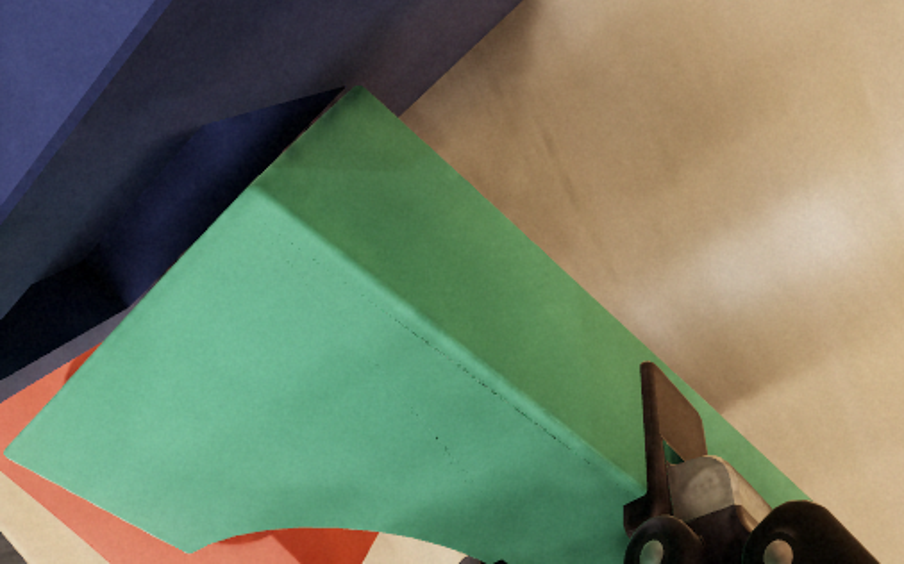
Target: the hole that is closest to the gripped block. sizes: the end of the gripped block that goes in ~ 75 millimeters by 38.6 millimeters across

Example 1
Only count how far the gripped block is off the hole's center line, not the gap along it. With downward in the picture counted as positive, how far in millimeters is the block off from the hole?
-3.6 mm
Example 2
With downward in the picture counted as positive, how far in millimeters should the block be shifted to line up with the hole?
+3.6 mm
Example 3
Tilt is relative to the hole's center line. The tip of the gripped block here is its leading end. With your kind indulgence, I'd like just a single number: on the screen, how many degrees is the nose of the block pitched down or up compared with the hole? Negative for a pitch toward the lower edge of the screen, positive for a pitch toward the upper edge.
-10°
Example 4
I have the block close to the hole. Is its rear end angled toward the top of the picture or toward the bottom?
Top
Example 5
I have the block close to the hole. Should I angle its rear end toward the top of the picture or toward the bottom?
Bottom
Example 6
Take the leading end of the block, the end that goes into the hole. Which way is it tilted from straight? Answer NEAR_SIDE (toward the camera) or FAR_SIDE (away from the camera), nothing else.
NEAR_SIDE
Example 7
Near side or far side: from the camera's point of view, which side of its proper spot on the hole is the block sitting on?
Near side
